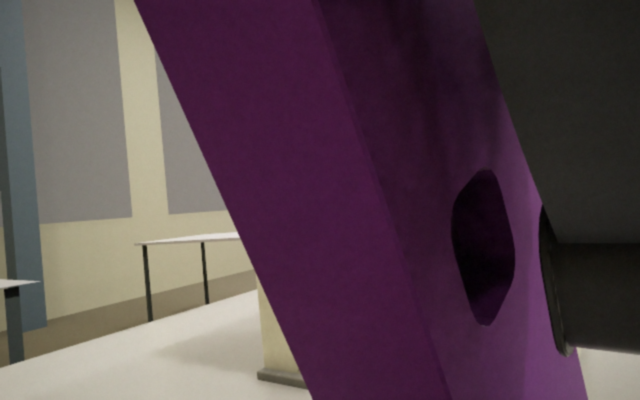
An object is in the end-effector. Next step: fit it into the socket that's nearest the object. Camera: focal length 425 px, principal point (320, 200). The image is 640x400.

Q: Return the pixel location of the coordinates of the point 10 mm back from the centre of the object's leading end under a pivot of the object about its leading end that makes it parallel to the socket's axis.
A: (621, 260)

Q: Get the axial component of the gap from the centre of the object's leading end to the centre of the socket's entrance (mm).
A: 12.2 mm

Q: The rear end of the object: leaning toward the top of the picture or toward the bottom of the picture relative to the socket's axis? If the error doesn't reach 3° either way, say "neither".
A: neither

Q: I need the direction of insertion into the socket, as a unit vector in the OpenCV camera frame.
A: [-0.74, 0.08, 0.67]

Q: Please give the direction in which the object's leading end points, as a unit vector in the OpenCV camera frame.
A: [-0.78, 0.07, 0.62]

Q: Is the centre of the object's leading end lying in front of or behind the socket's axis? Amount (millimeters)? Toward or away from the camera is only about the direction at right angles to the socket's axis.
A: in front, 2.6 mm

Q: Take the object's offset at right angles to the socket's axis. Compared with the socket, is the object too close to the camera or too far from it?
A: Too close

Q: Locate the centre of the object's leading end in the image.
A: (552, 260)

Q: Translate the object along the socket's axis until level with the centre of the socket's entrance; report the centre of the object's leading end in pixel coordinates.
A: (482, 259)

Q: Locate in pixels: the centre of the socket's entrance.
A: (487, 243)
